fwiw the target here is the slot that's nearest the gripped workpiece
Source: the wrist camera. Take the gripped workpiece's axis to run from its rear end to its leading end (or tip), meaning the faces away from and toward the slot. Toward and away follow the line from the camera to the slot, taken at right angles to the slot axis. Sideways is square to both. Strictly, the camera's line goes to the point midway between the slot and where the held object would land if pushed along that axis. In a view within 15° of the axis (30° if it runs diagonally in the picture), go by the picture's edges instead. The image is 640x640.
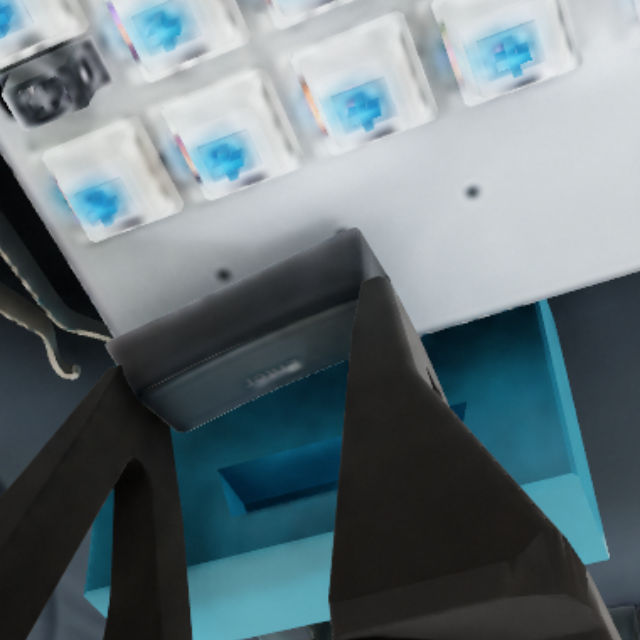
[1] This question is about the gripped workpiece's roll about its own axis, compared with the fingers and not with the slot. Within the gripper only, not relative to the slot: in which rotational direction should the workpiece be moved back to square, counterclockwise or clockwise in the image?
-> Clockwise

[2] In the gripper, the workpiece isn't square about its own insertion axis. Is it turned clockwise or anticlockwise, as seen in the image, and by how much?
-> anticlockwise, 7°

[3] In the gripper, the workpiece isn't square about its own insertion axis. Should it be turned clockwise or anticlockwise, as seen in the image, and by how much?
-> clockwise, 7°

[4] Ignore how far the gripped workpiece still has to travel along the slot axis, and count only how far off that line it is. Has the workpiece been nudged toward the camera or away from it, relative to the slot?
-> Away from it

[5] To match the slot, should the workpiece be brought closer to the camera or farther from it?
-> Closer

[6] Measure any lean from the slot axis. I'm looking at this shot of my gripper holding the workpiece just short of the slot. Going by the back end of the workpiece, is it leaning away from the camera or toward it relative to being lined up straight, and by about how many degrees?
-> Toward the camera, 10°

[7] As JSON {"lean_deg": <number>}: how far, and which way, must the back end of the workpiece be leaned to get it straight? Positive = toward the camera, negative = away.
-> {"lean_deg": -10}

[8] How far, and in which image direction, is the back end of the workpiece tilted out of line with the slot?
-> 5° to the left

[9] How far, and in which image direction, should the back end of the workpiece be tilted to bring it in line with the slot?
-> 5° to the right

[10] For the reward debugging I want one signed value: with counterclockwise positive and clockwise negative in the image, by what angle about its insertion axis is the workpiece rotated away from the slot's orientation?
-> 7°

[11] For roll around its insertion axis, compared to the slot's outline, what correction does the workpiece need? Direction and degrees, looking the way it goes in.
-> Clockwise 7°

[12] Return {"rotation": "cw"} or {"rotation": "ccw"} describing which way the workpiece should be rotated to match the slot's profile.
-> {"rotation": "cw"}
